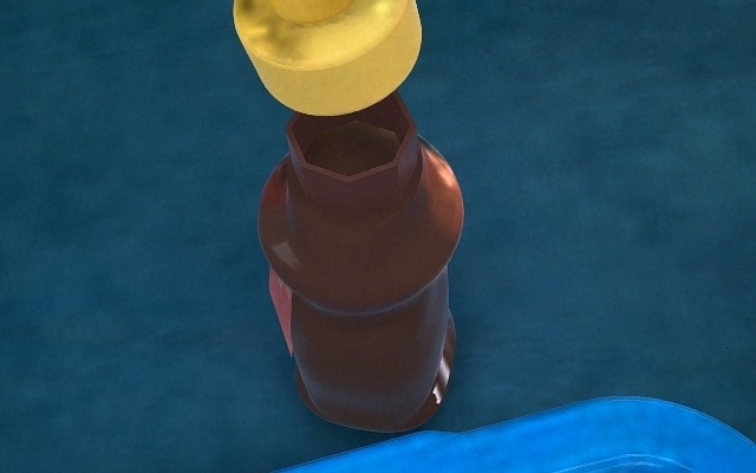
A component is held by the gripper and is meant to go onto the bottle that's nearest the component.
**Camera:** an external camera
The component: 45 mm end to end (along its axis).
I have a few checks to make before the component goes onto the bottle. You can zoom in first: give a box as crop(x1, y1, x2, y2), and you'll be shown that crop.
crop(140, 0, 440, 300)
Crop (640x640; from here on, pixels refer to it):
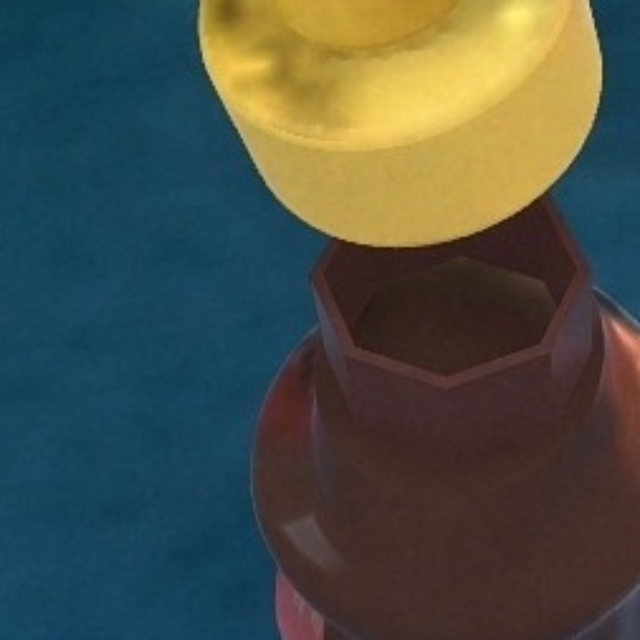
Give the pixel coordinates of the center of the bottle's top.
(451, 270)
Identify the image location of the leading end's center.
(427, 105)
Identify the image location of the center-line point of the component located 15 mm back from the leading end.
(388, 2)
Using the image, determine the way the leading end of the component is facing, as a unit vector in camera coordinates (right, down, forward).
[0.20, 0.44, 0.87]
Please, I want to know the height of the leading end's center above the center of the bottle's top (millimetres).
19.4 mm
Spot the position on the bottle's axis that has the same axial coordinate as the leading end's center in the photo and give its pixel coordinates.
(437, 148)
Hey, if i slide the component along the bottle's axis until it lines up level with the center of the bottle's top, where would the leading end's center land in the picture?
(442, 228)
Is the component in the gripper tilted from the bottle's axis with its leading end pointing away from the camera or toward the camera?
Away
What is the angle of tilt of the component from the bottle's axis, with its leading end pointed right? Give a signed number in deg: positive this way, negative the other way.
9
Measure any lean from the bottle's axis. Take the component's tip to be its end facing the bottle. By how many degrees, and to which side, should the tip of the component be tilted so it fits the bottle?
9° to the left
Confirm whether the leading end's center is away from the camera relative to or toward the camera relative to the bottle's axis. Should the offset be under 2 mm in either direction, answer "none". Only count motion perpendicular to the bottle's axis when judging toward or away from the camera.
Away
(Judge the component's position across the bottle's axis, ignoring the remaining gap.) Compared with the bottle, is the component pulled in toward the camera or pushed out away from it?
Pushed out
